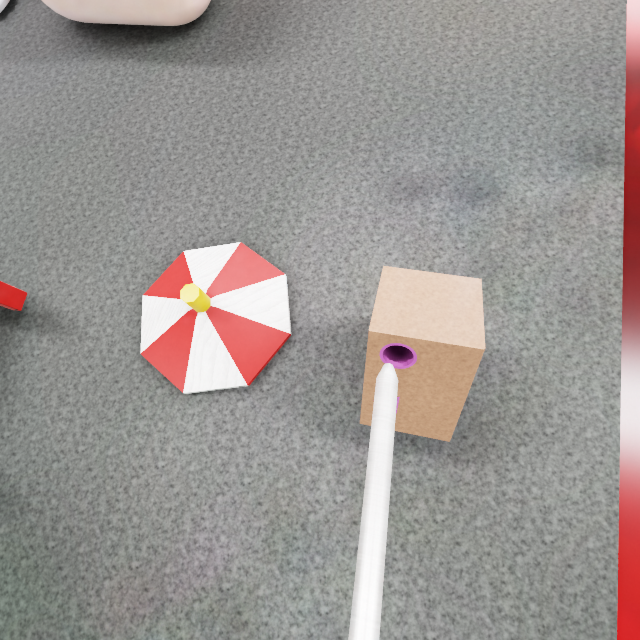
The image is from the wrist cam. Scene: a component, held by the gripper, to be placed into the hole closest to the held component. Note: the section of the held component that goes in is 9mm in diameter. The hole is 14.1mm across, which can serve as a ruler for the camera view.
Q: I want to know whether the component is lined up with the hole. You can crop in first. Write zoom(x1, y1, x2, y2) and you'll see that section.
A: zoom(350, 310, 520, 480)
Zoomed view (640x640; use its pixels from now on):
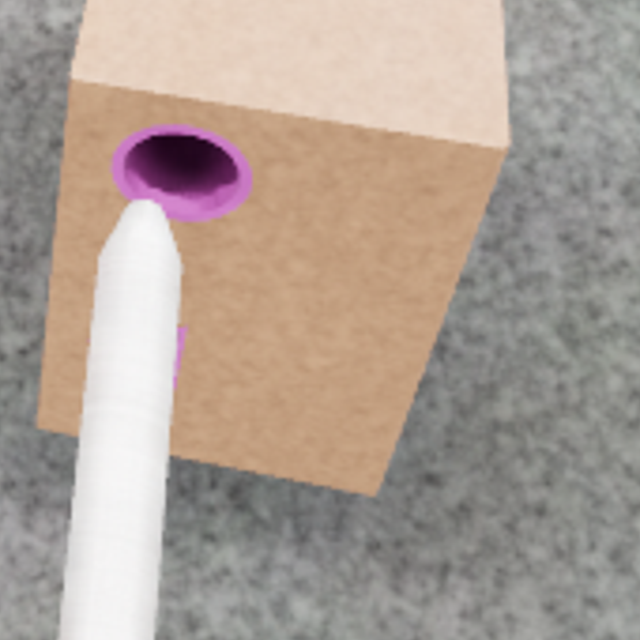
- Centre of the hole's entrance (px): (180, 174)
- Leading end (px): (145, 207)
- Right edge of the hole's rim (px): (239, 184)
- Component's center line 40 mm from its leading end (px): (113, 559)
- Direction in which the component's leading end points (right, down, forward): [0.17, -0.80, 0.57]
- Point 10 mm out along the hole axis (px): (171, 236)
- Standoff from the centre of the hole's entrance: 13 mm
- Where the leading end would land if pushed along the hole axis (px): (158, 126)

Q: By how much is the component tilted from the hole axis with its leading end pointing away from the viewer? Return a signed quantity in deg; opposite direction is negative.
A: -11

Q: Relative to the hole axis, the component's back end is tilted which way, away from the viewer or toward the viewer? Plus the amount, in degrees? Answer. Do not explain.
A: Away, 11°

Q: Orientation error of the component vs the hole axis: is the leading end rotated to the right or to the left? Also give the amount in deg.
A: Left, 3°

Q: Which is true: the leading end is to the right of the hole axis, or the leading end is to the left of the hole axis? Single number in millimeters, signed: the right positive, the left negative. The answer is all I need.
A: -3

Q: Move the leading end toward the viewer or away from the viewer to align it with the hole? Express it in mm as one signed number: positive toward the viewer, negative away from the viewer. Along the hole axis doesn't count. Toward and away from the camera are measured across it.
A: -8

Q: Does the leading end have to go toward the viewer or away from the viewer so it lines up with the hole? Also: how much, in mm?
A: Away, 8 mm
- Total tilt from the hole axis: 12°
